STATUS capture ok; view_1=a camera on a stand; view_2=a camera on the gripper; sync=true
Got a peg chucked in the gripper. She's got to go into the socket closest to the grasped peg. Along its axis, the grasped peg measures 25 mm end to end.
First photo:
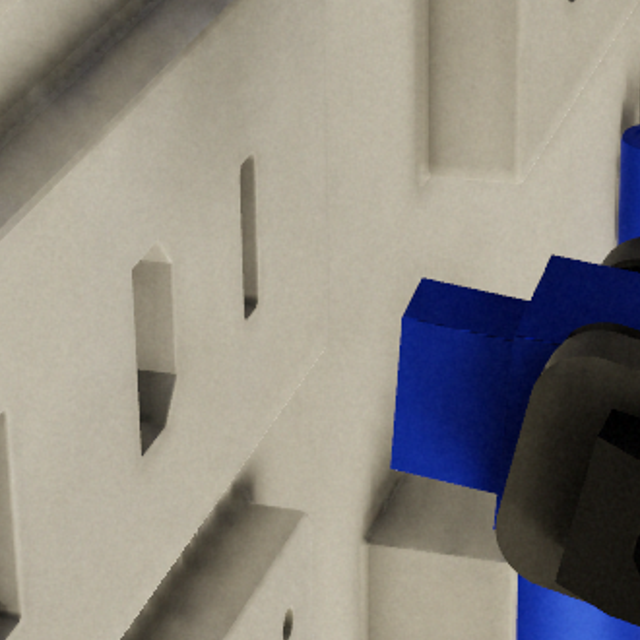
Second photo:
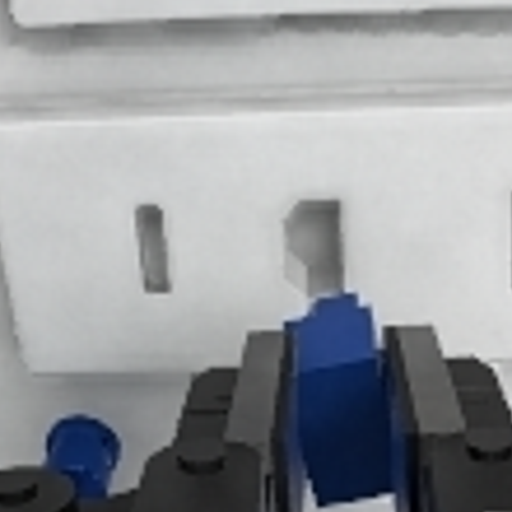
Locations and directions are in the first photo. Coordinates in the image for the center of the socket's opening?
(157, 341)

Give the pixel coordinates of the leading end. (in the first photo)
(409, 367)

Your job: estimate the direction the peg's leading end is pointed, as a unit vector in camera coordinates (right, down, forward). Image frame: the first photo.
[-0.93, -0.22, 0.30]

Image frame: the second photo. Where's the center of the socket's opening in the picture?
(311, 250)

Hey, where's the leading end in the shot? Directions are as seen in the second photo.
(341, 346)

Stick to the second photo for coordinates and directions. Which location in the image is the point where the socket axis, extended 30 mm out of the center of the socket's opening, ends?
(310, 352)

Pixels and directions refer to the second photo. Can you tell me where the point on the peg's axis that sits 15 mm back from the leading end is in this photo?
(343, 396)

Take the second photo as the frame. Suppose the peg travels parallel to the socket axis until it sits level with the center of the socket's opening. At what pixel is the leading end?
(338, 262)

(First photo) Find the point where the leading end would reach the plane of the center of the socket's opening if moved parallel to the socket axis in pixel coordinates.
(139, 336)

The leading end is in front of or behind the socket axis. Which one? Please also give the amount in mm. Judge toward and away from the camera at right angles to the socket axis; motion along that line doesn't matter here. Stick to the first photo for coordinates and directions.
5.0 mm in front

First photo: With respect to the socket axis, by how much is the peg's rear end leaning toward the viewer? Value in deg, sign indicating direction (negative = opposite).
-3

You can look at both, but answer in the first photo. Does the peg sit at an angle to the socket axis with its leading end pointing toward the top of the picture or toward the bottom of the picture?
up
